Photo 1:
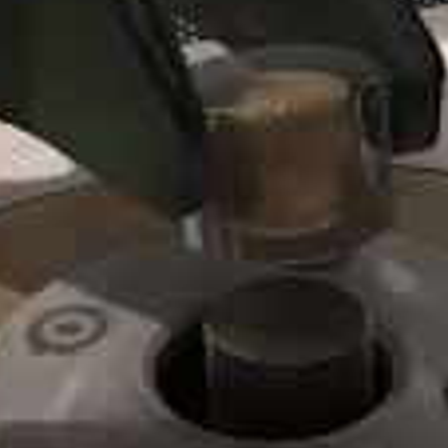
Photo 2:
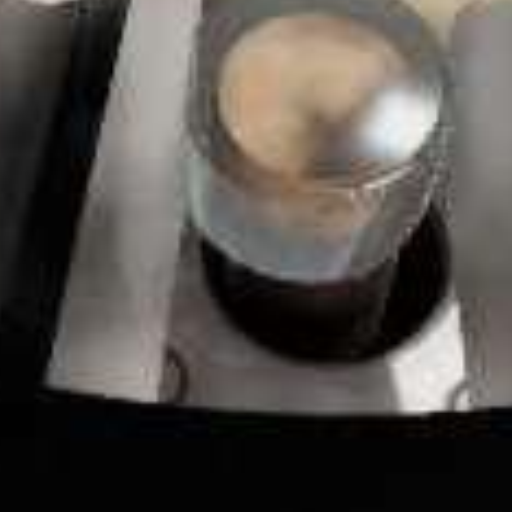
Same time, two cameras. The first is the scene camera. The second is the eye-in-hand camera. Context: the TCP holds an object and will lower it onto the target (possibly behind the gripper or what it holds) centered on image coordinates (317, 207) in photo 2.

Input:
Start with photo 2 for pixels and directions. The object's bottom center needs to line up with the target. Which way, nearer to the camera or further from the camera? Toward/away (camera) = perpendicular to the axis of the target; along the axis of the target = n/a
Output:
further
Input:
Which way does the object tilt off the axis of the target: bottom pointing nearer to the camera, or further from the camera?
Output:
further
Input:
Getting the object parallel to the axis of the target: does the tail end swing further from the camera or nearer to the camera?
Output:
further
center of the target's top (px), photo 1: x=285, y=315
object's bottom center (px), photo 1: x=284, y=218
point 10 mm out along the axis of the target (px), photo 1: x=280, y=233
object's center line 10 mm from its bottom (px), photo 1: x=274, y=133
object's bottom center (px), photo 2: x=305, y=168
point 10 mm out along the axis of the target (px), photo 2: x=324, y=155
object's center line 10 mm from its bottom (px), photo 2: x=312, y=117
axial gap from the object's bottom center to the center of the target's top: 10.4 mm
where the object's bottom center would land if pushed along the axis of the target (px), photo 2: x=299, y=222
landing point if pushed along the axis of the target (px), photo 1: x=289, y=302
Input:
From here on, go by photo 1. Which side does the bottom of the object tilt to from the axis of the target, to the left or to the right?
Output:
right
